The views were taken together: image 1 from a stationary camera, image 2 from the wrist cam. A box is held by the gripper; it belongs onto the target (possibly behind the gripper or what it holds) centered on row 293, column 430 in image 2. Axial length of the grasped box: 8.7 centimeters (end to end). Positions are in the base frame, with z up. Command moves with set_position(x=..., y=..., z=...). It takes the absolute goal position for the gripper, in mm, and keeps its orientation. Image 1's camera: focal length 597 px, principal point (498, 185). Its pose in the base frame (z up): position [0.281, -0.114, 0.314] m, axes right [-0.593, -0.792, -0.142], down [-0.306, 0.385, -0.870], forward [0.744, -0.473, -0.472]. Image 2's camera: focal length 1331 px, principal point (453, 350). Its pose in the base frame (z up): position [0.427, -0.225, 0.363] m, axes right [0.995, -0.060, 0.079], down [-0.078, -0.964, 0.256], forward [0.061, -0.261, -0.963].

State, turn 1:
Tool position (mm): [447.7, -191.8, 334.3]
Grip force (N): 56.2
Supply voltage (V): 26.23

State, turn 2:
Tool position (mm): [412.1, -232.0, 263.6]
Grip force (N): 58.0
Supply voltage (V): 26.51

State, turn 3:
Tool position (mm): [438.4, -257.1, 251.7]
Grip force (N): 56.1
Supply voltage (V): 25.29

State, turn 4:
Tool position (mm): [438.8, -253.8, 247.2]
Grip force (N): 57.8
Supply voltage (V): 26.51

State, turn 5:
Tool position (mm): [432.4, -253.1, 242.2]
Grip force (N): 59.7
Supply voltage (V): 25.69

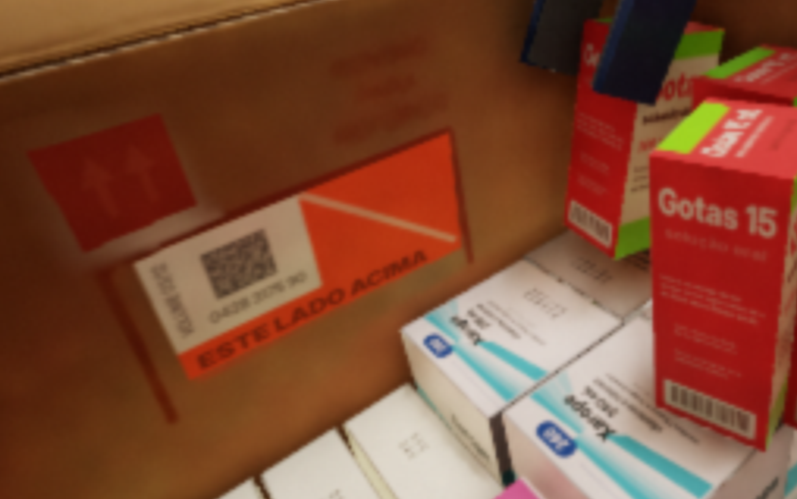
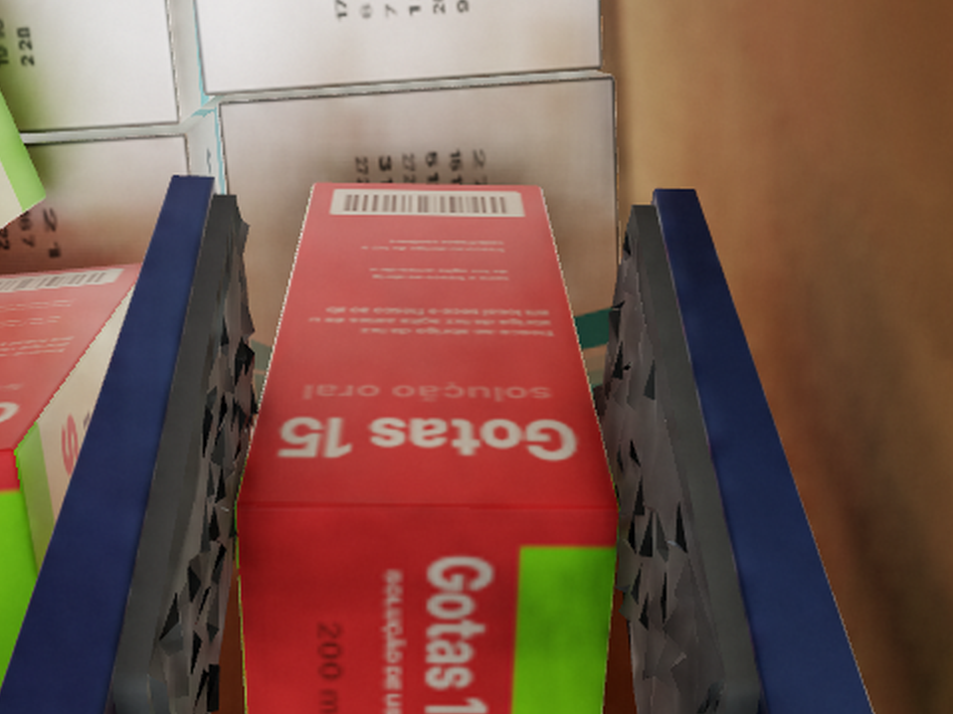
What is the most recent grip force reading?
59.7 N
